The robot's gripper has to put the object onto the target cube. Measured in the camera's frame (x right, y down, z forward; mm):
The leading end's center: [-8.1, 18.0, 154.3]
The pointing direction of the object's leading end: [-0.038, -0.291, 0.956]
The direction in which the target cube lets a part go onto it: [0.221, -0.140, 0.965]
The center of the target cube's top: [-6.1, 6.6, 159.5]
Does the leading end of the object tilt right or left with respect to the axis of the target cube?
Left
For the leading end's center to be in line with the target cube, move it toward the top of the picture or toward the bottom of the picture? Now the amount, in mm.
Up, 10.5 mm
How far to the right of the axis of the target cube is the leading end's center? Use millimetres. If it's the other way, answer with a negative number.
-0.5
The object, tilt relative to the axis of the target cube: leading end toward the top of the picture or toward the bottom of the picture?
Up
